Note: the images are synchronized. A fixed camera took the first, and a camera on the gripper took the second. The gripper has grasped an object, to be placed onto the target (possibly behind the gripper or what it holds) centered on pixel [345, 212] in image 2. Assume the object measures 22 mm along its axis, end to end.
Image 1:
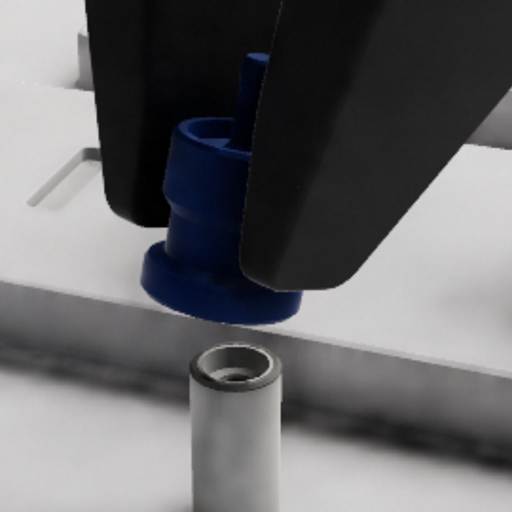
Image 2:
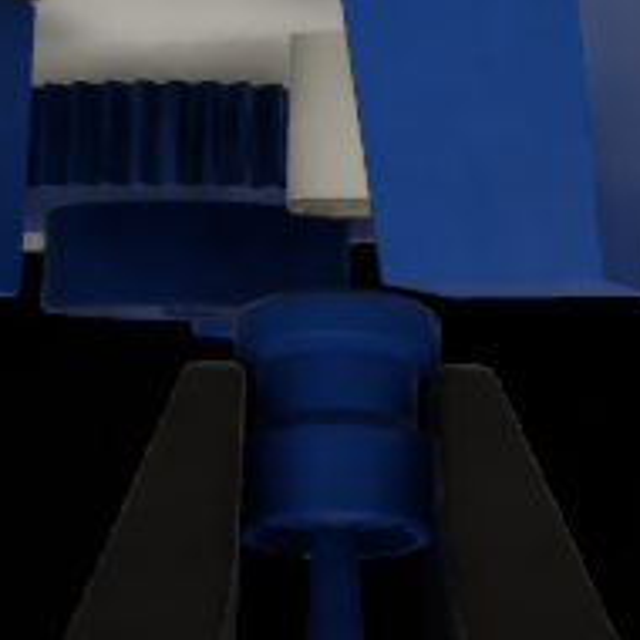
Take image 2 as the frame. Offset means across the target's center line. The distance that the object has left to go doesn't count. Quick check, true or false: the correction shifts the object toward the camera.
True
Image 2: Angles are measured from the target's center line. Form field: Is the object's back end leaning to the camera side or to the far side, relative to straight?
The back end leans 15° to the camera side.
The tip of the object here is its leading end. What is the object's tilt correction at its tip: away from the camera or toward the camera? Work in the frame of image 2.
The tip needs 15° toward the camera.
